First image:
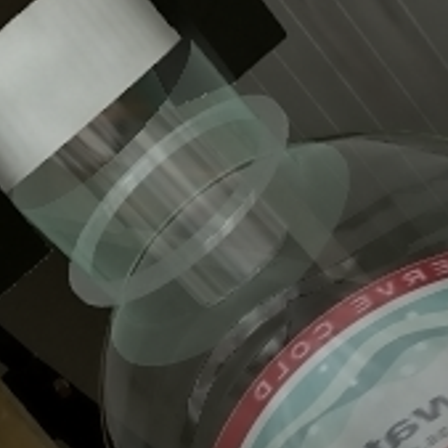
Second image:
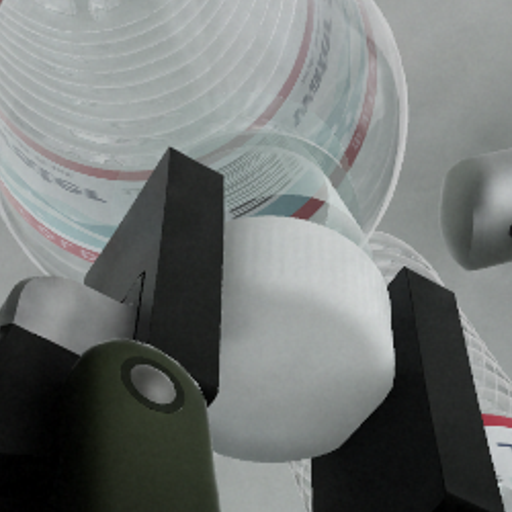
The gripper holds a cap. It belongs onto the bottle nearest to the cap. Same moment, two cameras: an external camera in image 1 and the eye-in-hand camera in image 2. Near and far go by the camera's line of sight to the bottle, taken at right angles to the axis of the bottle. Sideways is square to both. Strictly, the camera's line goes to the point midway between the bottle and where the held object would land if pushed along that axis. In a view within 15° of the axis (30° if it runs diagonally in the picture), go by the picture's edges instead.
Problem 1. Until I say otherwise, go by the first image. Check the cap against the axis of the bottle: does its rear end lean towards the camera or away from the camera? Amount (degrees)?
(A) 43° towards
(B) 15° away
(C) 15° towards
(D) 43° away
B
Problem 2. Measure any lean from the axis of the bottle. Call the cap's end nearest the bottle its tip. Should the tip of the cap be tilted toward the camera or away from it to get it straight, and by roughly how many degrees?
Away from the camera, 15°
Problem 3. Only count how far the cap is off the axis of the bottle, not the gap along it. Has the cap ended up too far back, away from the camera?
Yes
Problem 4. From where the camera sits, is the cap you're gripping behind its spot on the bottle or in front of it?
Behind
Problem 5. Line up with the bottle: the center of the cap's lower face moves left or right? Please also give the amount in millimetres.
2.2 mm right
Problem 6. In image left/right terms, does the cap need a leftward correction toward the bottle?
No
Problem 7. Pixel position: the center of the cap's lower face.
(75, 128)
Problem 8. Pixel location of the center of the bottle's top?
(166, 193)
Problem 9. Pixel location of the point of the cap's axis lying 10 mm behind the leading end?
(12, 52)
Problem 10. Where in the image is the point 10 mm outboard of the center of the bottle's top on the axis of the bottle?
(104, 127)
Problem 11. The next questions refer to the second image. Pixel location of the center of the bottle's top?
(250, 240)
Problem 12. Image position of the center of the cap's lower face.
(269, 314)
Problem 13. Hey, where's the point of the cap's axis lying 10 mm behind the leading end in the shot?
(268, 373)
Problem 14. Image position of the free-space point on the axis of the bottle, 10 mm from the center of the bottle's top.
(270, 283)
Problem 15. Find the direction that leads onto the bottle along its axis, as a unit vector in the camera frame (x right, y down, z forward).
[-0.19, -0.47, 0.86]
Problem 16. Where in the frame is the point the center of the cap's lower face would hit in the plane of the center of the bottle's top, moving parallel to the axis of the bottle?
(247, 264)
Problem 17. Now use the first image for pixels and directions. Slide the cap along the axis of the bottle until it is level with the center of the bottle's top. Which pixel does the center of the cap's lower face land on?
(145, 201)
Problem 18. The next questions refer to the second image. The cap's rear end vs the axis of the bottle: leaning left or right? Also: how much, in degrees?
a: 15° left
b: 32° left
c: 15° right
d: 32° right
a
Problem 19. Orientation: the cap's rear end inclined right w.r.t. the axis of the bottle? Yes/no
no
